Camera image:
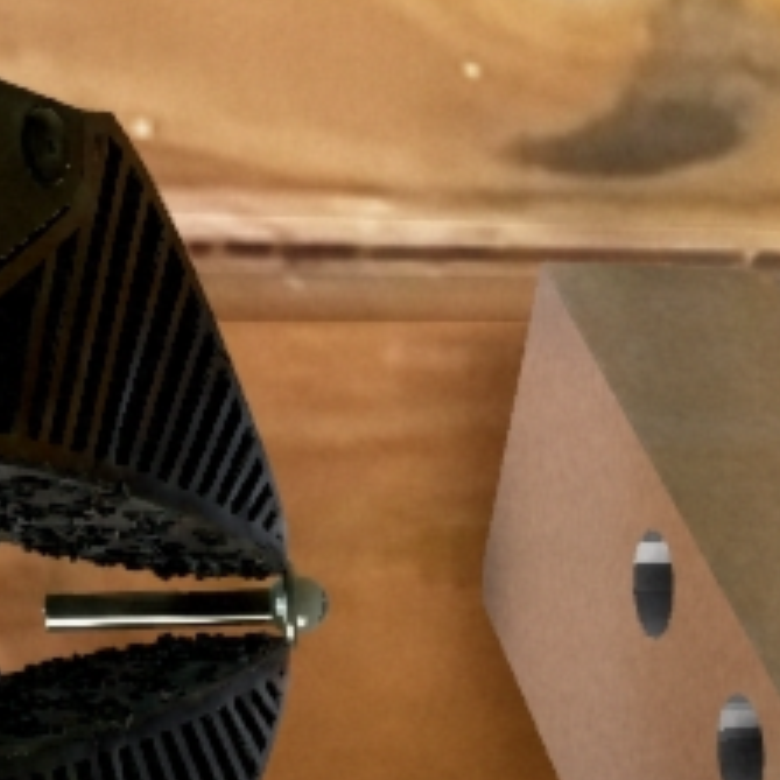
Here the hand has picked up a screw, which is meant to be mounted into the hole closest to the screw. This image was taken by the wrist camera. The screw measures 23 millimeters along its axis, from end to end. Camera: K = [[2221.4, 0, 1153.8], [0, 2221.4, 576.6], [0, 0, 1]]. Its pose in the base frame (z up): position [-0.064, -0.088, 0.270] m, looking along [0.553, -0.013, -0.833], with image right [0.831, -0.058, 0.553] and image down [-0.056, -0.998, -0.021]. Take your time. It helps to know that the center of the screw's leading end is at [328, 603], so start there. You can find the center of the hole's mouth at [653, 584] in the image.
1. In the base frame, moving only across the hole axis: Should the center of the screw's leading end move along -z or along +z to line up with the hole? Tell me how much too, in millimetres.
-z, 7.4 mm
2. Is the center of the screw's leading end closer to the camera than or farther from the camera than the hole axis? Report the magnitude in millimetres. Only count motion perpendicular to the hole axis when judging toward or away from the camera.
Closer, 7.4 mm
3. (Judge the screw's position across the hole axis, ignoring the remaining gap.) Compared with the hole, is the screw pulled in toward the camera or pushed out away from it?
Pulled in
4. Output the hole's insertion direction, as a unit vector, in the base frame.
[1.00, -0.03, 0.00]
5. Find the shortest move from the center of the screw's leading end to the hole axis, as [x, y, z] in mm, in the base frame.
[0.0, 0.8, -7.4]
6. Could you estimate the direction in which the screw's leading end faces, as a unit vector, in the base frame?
[0.98, -0.03, 0.21]
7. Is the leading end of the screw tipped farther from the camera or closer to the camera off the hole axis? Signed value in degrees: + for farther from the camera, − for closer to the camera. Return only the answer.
-12
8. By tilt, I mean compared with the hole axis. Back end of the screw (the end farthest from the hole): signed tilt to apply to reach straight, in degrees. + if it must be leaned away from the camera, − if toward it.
-12°
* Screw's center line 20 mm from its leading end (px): [80, 612]
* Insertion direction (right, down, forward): [0.83, -0.03, 0.55]
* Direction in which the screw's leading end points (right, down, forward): [0.93, -0.03, 0.37]
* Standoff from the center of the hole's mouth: 33.1 mm
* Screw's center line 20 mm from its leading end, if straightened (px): [82, 611]
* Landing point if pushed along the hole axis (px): [681, 591]
